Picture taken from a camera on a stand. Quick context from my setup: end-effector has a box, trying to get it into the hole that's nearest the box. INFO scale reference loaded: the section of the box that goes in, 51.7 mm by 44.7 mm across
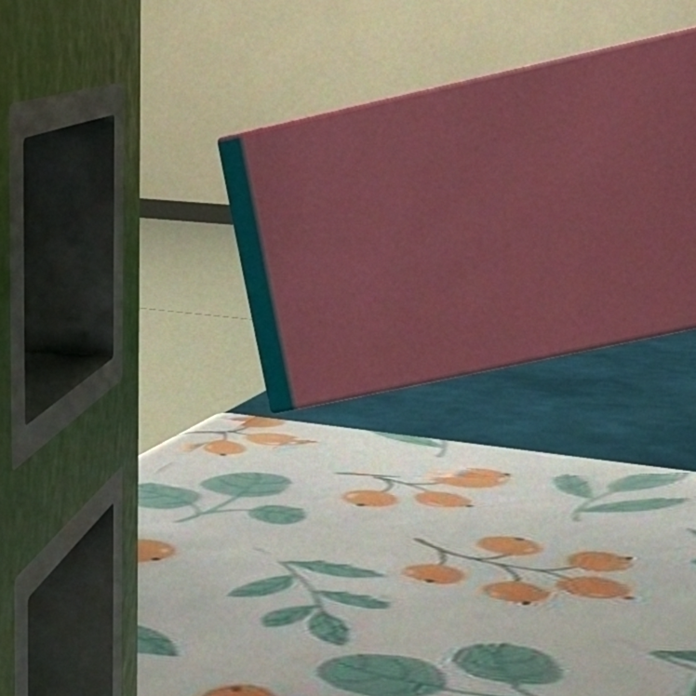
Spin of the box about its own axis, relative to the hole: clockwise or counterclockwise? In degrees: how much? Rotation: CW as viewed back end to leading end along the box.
8° clockwise
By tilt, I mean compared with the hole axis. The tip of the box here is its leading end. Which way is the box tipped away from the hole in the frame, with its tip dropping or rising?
dropping
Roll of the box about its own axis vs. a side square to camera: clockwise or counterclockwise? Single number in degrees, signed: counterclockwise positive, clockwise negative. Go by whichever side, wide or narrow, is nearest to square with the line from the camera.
-1
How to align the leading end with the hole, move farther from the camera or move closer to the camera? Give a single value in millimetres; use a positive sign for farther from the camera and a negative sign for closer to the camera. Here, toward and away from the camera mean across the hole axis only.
-9.7
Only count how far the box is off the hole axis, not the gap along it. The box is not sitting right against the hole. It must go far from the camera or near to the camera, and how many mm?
Near to the camera, by 9.7 mm.
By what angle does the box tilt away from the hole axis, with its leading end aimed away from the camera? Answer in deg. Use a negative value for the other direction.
0
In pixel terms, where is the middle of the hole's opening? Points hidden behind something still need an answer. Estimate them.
x=73, y=258
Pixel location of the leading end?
x=267, y=274
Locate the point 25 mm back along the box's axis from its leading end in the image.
x=410, y=243
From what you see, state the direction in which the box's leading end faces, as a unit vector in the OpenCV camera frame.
[-0.96, 0.20, 0.19]
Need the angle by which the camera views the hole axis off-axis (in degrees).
73
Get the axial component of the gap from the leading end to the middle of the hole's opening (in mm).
32.0
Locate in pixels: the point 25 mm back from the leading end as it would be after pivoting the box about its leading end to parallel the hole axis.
x=413, y=281
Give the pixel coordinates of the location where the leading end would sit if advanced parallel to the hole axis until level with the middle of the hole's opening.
x=88, y=265
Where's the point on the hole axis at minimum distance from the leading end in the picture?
x=258, y=267
